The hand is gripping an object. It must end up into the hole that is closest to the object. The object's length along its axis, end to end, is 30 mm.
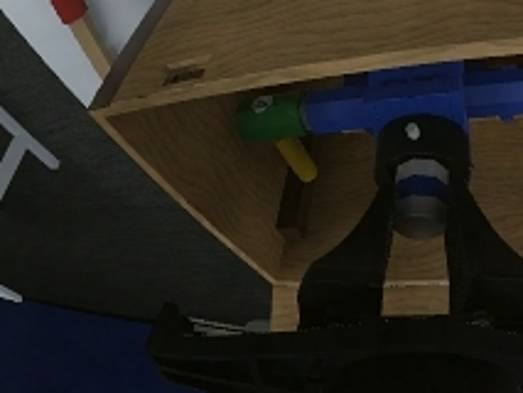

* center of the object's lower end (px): (421, 170)
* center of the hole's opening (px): (422, 181)
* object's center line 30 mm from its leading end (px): (419, 230)
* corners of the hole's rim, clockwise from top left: (385, 165), (448, 160), (455, 196), (399, 200)
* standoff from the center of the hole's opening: 0.7 mm
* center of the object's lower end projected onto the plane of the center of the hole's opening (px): (421, 169)

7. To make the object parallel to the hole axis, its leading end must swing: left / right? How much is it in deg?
0 degrees

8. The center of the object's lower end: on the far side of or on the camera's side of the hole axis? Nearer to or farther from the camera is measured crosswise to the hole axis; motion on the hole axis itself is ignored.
camera's side

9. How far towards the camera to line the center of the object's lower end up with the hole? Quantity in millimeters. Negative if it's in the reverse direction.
-10.5
